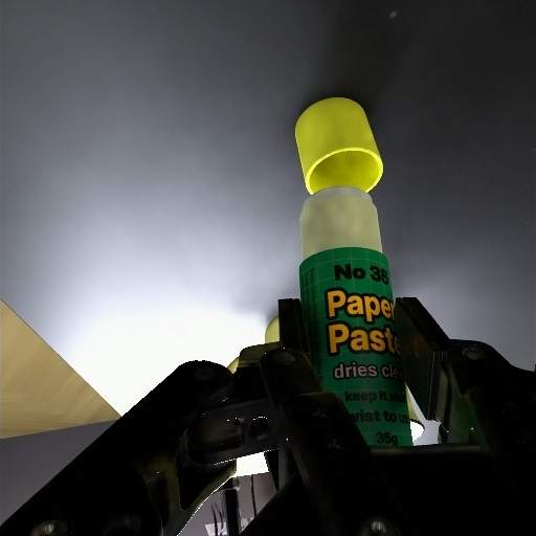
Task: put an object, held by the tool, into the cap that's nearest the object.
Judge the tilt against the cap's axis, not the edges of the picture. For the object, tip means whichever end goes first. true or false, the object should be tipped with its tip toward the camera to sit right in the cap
false
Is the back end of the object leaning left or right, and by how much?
Left, 8°
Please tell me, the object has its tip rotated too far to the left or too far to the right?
Too far to the right.
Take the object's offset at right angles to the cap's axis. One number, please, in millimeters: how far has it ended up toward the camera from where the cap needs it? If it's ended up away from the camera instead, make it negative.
+8.5 mm
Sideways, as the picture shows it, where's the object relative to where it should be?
Too far left
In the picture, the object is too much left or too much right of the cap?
Too much left
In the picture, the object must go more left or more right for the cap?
More right
